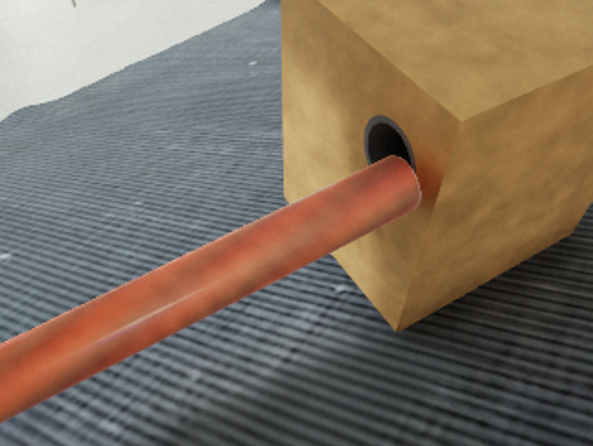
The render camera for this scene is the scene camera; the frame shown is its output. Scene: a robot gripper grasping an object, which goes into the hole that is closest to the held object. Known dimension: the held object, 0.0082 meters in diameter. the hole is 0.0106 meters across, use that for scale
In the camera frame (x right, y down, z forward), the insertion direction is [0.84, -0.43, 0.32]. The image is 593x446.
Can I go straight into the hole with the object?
Not yet. Swing the object's rear end 5.7 degrees toward the camera, pivoting on its leading end. Shift the object 4 mm up in the image and 6 mm away from the camera. Then push it straight in.
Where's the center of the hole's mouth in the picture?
[388, 157]
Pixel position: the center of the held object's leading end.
[404, 182]
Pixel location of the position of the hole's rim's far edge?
[372, 165]
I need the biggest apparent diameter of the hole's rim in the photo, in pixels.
72
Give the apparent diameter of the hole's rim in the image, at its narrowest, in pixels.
39
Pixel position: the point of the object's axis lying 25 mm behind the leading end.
[246, 260]
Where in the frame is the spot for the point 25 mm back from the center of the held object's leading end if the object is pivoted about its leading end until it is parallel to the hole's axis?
[247, 253]
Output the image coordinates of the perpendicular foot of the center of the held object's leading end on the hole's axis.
[374, 164]
